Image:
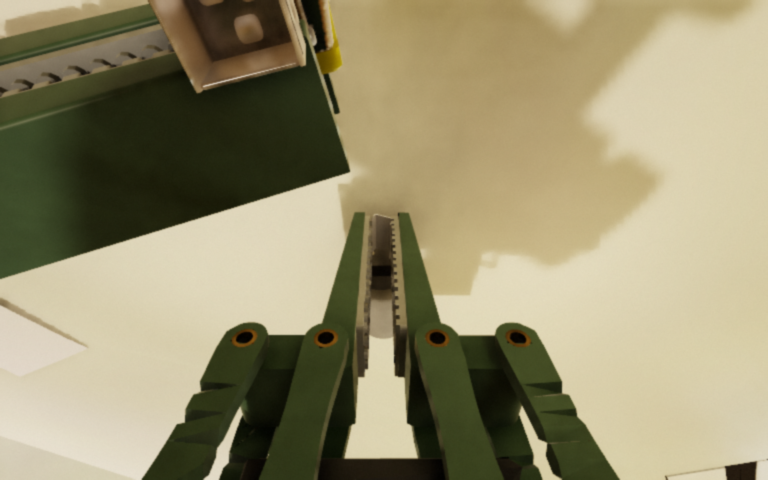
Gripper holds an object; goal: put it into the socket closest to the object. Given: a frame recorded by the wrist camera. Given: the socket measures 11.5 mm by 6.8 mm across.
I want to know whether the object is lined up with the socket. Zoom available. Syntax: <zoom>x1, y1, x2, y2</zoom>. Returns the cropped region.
<zoom>350, 210, 450, 310</zoom>
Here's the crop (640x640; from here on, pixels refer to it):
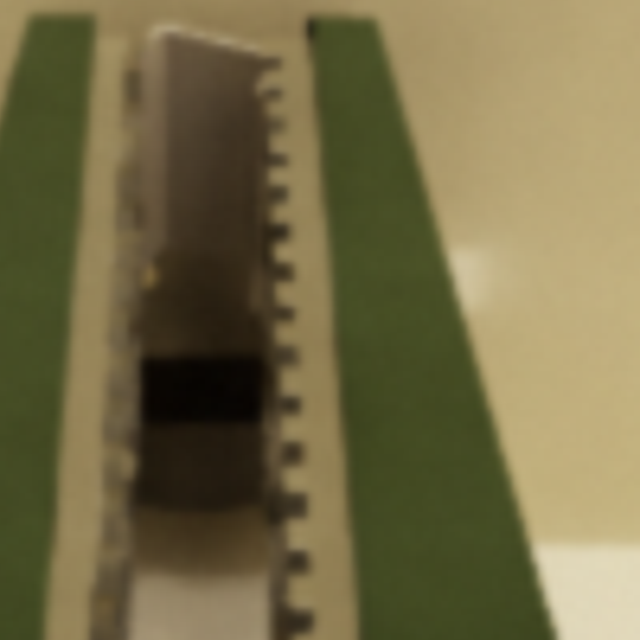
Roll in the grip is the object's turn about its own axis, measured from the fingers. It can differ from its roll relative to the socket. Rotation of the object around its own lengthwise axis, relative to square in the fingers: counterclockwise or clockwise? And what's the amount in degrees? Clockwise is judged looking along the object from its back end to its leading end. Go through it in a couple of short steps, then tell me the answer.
Across its leading end, its midline runs from (148, 259) to (266, 292)
Square in the fingers, that would run from (142, 275) to (271, 276)
So it's rolled about 23° clockwise
So: Clockwise, 23°
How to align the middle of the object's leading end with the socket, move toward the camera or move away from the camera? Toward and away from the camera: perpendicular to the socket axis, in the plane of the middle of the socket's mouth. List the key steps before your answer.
Leading end at (207, 275), socket at (202, 389)
Gap along the axis ≈ 3.3 mm
Pushed straight in, it lands at (208, 309)
Its miss has a component of 80.0 px away from the camera
Scale that way ≈ 9.73 px/mm
Offset = 80.0 / 9.73 = 8.2 mm
So: Toward
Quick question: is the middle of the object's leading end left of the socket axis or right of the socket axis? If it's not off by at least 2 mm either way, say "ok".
ok
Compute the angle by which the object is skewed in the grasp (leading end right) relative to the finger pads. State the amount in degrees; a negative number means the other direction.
0
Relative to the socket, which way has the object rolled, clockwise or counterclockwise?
Clockwise
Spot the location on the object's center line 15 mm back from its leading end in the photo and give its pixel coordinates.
(208, 111)
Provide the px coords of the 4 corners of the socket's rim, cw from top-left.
(122, 357), (283, 353), (285, 422), (119, 426)
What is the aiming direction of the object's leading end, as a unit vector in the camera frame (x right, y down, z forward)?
[-0.01, 0.77, 0.63]
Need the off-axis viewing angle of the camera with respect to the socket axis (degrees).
45°
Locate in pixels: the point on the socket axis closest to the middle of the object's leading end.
(200, 356)
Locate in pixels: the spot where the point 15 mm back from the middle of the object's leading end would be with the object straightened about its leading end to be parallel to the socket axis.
(200, 114)
